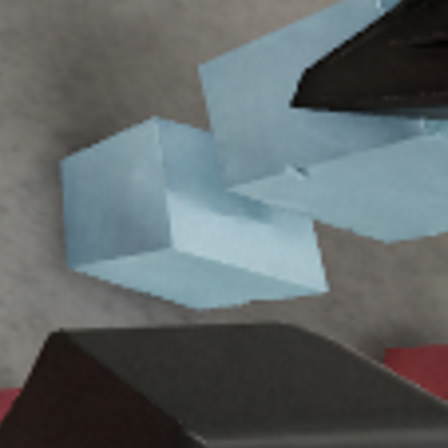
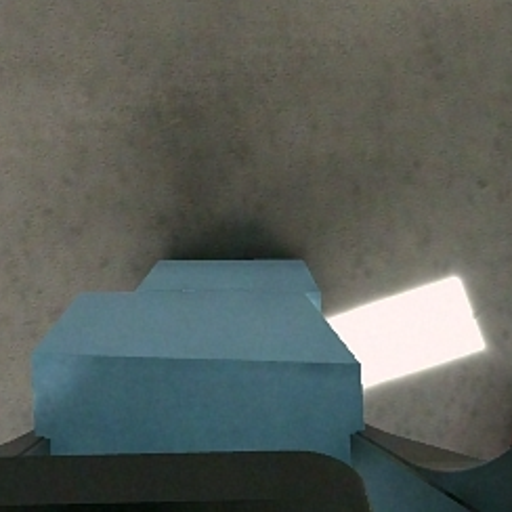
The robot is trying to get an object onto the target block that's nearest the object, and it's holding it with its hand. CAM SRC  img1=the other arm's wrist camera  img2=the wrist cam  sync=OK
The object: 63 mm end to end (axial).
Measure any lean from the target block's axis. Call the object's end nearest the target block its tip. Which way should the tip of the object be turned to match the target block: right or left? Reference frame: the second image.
Right
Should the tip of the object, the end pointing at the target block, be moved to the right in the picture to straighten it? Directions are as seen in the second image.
Yes
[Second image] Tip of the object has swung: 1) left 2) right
1
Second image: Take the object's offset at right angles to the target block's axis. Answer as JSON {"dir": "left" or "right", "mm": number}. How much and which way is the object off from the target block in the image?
{"dir": "left", "mm": 10.0}
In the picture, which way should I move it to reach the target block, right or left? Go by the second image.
right
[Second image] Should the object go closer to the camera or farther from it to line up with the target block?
Farther
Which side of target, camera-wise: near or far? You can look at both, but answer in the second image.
Near.
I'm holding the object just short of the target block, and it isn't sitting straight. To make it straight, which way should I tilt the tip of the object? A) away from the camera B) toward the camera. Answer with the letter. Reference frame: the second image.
B
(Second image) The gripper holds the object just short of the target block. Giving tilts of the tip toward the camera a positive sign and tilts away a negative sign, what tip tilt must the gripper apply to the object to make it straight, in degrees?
+2°
